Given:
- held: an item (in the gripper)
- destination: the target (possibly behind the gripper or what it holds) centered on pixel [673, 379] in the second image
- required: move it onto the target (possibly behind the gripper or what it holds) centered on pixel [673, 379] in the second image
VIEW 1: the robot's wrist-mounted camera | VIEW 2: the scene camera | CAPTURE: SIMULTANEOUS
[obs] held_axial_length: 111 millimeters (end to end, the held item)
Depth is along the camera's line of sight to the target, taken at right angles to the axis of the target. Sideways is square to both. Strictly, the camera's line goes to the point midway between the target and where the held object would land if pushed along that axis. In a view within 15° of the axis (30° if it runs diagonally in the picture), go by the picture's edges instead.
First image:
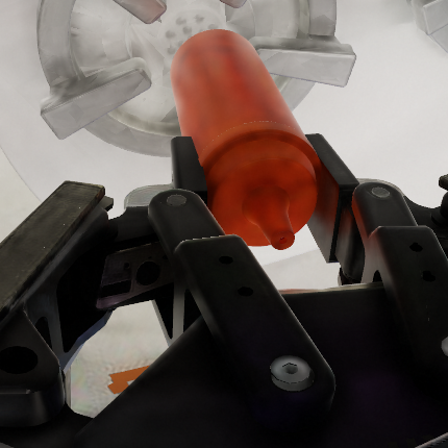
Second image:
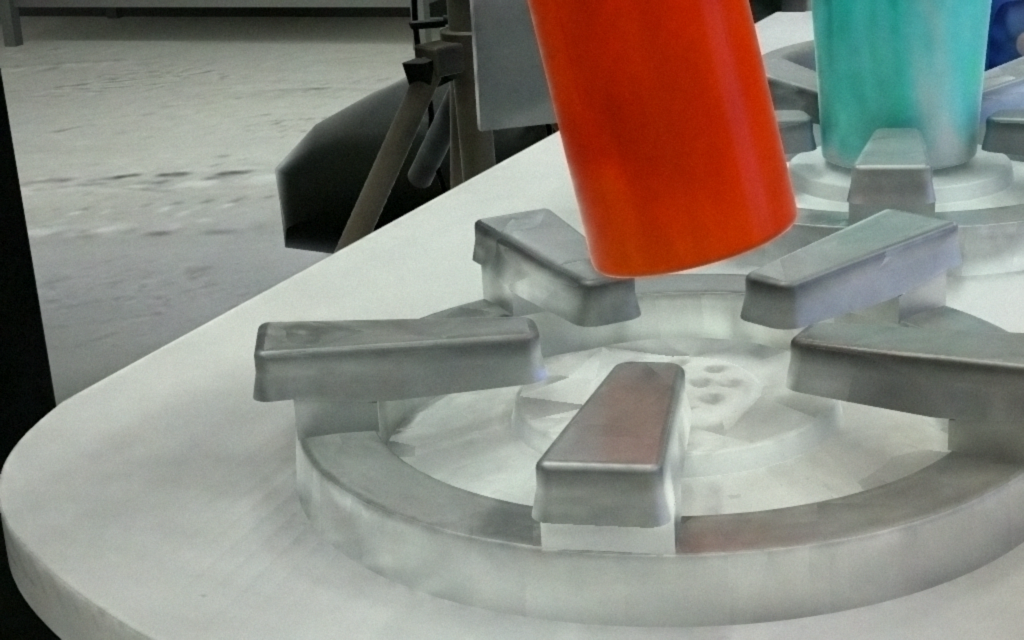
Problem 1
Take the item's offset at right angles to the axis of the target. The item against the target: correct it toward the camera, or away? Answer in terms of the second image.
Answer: toward the camera
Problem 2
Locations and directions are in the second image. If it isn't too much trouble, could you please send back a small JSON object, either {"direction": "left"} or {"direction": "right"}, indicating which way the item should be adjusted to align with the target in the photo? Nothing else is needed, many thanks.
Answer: {"direction": "left"}
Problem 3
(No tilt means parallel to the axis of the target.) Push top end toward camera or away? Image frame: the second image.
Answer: toward
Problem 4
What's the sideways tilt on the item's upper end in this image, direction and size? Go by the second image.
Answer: Left, 13°
